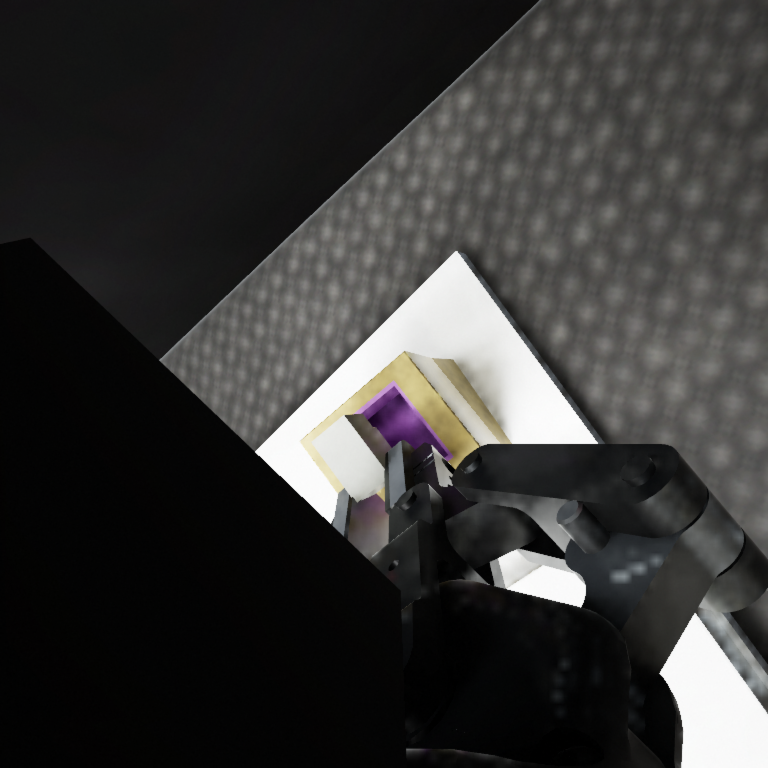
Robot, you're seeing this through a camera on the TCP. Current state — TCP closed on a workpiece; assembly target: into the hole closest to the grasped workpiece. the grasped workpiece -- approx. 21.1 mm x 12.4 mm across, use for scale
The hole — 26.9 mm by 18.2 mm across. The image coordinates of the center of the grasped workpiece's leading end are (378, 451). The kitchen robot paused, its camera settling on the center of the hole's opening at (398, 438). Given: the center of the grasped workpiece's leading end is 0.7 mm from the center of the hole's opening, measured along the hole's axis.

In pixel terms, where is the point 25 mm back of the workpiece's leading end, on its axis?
(351, 458)

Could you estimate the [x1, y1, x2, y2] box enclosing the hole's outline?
[350, 385, 448, 491]

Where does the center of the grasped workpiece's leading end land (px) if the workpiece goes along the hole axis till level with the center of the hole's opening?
(378, 451)

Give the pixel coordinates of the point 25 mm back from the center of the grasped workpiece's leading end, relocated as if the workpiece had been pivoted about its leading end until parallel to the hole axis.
(350, 457)

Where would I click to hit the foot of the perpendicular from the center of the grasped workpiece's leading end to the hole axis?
(397, 438)

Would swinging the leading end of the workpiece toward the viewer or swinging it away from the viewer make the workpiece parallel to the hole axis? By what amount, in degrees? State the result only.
0 degrees

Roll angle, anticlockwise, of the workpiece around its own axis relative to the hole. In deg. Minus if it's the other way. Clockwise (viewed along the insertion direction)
0

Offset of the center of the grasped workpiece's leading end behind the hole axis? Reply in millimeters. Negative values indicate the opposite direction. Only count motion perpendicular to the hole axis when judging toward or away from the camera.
7.0

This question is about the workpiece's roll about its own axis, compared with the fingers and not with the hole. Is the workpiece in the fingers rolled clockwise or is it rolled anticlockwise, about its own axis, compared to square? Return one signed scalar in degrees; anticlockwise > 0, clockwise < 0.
-1

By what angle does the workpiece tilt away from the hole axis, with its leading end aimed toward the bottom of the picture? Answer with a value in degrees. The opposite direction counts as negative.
-1
